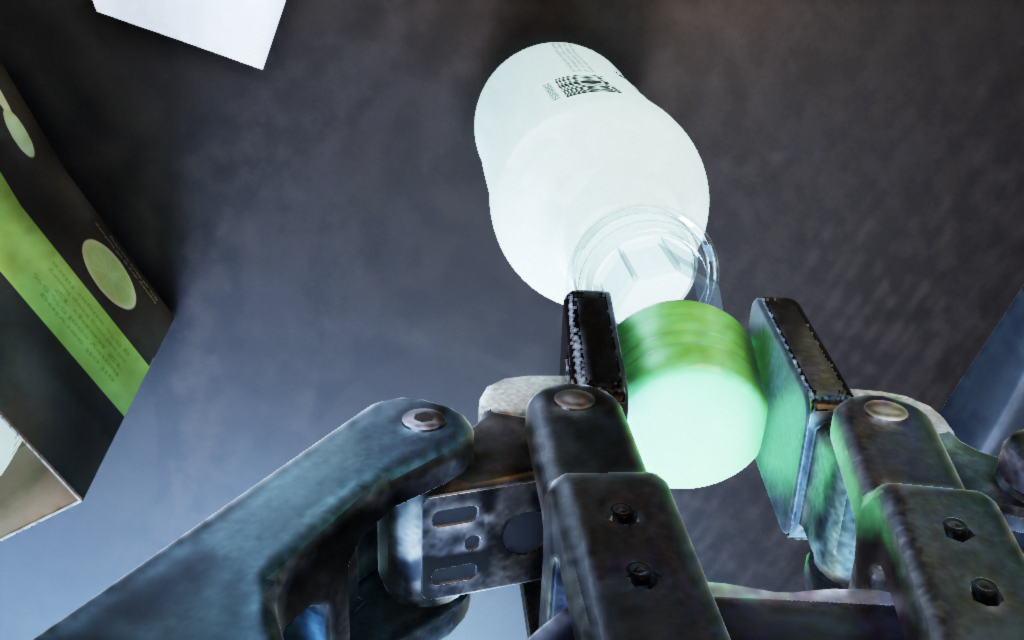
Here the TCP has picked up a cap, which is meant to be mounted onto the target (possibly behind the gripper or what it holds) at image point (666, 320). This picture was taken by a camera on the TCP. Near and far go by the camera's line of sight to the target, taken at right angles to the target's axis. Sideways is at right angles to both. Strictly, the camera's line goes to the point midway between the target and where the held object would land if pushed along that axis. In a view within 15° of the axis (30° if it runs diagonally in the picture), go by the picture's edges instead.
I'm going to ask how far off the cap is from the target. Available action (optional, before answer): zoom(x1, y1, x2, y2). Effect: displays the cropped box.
zoom(510, 140, 790, 420)
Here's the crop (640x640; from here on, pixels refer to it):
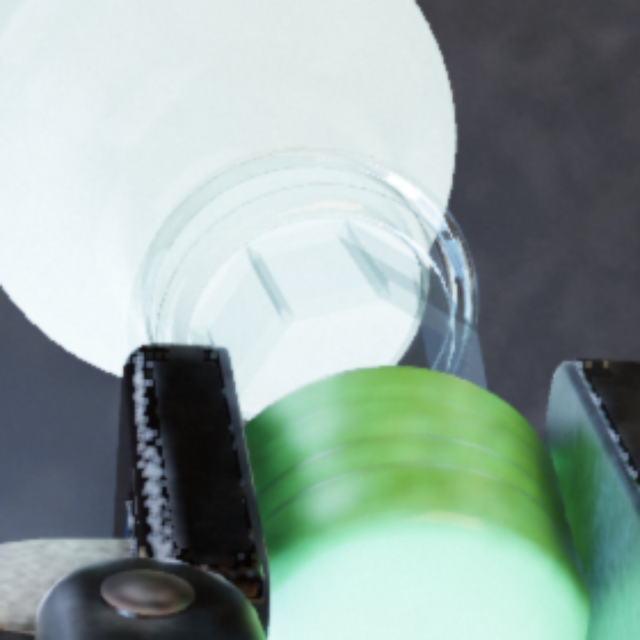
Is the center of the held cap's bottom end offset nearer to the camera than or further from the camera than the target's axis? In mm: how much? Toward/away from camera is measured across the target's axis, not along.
6 mm further
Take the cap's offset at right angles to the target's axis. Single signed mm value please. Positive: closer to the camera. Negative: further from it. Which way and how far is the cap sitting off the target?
-6
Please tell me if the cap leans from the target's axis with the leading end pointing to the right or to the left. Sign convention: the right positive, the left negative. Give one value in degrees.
10
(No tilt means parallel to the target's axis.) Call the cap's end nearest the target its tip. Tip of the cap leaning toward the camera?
Yes
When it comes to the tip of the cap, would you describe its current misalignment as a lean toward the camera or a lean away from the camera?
Toward
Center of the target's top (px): (358, 413)
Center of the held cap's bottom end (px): (377, 507)
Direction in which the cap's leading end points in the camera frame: [0.02, -0.55, 0.83]
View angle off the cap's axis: 36 deg
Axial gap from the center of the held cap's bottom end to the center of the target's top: 3 mm
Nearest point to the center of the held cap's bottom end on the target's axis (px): (367, 430)
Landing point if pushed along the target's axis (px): (368, 489)
